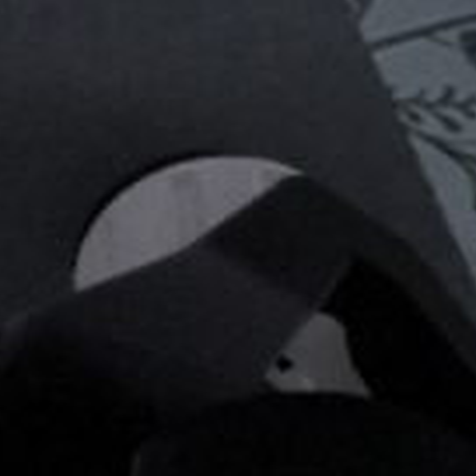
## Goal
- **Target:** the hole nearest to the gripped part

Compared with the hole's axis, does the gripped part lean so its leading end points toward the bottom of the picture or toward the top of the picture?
up
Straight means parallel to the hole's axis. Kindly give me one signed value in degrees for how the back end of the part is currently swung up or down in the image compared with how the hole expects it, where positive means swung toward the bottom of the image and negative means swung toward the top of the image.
+26.2°
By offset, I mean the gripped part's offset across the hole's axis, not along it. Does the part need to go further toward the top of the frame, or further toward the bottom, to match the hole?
Further toward the bottom
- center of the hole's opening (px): x=202, y=279
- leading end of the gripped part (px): x=220, y=275
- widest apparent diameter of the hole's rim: 261 px
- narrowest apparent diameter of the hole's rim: 252 px
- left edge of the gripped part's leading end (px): x=74, y=281
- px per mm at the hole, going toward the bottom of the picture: 8.9
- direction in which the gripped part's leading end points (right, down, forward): [-0.15, -0.52, 0.84]
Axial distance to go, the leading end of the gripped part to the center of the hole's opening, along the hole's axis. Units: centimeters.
Unclear from nearly end-on: about 1.10 to 2.90 cm. A side view would help.
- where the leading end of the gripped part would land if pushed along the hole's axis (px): x=205, y=240
